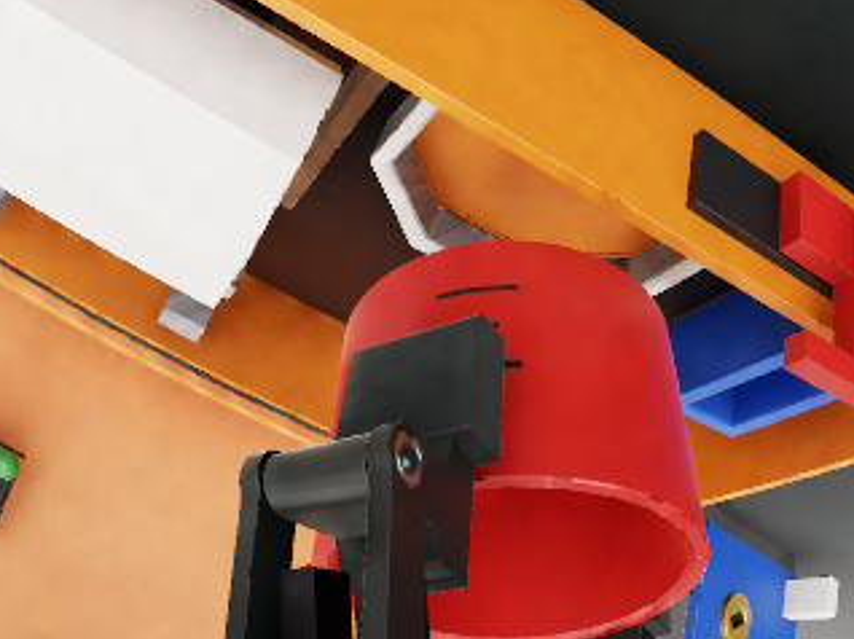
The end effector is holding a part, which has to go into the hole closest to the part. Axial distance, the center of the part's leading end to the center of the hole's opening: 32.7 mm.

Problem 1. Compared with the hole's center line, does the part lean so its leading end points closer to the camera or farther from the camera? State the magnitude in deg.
15° farther
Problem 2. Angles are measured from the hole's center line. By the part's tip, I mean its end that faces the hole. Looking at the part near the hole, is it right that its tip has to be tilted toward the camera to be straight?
Yes
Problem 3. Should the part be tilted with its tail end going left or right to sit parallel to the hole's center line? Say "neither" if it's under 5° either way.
left
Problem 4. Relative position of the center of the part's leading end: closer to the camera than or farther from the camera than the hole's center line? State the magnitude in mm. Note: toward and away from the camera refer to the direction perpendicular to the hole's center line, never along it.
0.3 mm farther
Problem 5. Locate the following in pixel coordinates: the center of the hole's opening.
[545, 212]
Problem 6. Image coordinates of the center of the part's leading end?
[506, 359]
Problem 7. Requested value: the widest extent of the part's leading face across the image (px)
324
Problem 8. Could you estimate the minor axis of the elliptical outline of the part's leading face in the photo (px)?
211
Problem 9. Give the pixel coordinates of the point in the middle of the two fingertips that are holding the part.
[534, 481]
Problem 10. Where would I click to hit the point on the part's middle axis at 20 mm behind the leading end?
[508, 455]
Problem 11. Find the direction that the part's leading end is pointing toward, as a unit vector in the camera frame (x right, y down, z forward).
[-0.02, -0.59, 0.80]
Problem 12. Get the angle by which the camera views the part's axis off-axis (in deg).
50
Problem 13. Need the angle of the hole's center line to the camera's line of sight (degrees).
53
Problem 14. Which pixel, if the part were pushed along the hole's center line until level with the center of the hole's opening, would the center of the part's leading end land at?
[543, 212]
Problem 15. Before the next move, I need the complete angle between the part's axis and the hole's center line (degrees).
19
